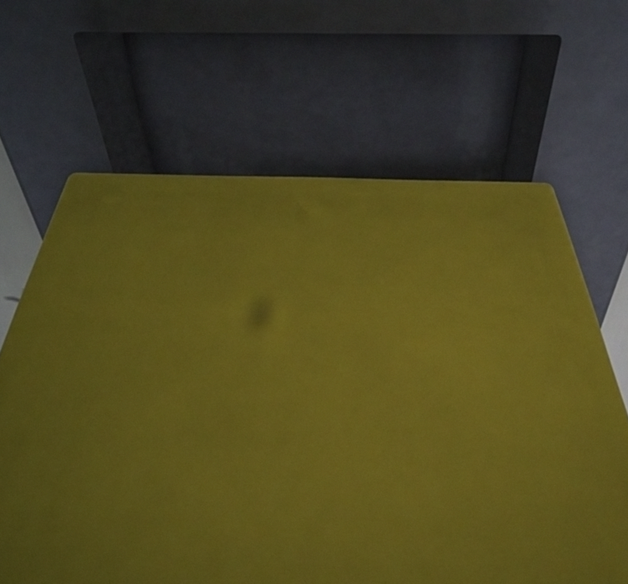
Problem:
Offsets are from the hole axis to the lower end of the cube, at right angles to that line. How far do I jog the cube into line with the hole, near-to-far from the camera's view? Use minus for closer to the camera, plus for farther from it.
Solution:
-10 mm
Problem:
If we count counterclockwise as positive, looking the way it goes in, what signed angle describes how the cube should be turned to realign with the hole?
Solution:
2°
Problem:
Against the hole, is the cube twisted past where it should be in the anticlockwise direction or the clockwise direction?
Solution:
clockwise
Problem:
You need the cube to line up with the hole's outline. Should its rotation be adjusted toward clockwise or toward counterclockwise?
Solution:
It should be adjusted toward counterclockwise.
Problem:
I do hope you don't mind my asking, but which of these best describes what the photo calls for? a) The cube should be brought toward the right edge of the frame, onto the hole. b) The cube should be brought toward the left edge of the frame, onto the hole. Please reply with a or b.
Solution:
a
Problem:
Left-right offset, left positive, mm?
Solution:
1 mm
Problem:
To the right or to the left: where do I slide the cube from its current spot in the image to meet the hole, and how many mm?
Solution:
To the right, 1 mm
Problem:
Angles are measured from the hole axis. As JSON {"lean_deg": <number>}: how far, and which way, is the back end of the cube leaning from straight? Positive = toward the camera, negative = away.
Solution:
{"lean_deg": 2}
